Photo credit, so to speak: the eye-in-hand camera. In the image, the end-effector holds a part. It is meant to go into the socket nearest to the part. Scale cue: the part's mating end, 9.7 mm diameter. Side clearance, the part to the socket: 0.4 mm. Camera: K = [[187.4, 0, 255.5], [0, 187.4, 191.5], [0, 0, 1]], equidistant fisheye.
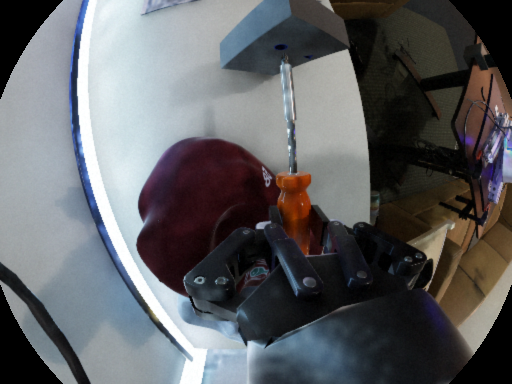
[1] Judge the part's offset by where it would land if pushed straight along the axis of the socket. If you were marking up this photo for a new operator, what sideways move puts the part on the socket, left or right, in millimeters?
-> Left, 1.9 mm
